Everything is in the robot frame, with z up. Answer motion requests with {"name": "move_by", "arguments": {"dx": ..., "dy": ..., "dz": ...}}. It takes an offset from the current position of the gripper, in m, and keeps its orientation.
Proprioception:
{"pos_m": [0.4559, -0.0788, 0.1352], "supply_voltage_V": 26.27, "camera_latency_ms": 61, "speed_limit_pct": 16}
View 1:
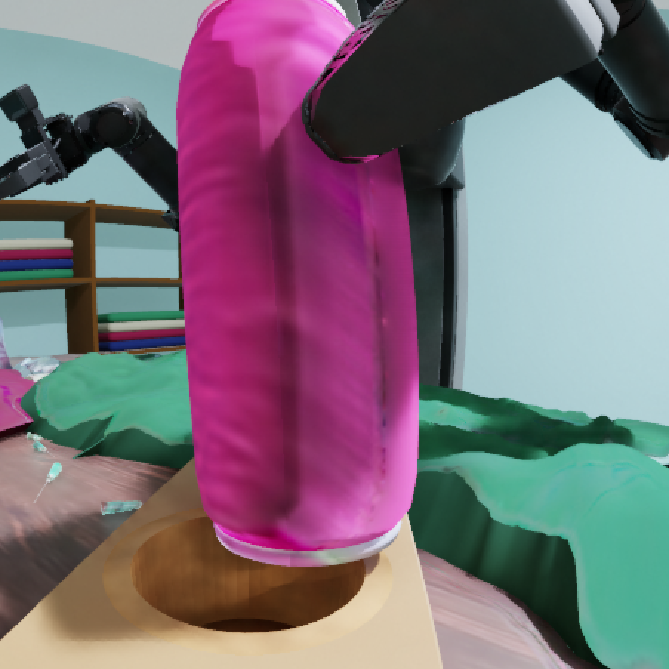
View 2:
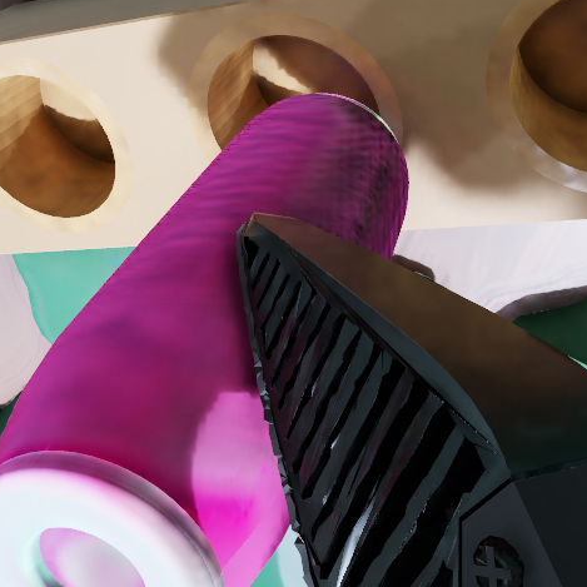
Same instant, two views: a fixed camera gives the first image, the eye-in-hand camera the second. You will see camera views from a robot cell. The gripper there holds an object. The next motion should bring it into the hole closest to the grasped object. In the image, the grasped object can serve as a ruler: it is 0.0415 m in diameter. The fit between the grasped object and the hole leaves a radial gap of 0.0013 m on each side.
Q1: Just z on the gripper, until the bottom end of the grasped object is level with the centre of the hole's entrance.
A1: {"name": "move_by", "arguments": {"dx": 0.0000, "dy": 0.0000, "dz": -0.0045}}
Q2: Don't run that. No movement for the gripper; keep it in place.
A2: {"name": "move_by", "arguments": {"dx": 0.0000, "dy": 0.0000, "dz": 0.0000}}
